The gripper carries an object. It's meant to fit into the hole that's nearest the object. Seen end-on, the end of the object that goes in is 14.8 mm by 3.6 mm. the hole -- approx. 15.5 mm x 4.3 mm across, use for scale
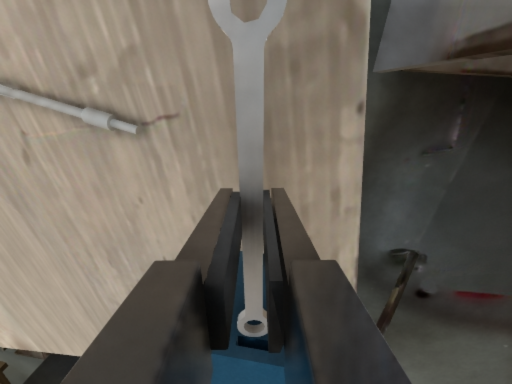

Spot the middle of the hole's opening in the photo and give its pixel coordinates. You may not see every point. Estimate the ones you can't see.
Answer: (253,343)

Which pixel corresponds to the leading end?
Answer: (254,333)

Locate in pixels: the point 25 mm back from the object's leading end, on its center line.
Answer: (253,294)

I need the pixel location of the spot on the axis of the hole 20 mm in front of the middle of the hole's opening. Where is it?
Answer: (253,313)

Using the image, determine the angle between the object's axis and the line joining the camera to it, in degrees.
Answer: 32 degrees

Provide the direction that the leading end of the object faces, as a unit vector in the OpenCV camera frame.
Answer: [0.01, 0.90, 0.44]

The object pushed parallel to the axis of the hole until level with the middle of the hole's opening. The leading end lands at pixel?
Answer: (254,336)

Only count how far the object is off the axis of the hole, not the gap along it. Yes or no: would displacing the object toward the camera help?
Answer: Yes

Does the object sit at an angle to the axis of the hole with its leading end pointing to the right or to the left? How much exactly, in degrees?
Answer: Right, 1 degree

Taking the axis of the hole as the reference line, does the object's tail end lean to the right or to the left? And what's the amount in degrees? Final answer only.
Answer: Left, 1 degree

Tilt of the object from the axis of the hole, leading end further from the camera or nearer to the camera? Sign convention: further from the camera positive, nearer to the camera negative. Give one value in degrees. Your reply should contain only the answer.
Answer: 1

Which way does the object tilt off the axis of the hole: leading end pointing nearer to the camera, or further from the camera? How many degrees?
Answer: Further, 1 degree

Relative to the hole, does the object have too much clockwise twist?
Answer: No.
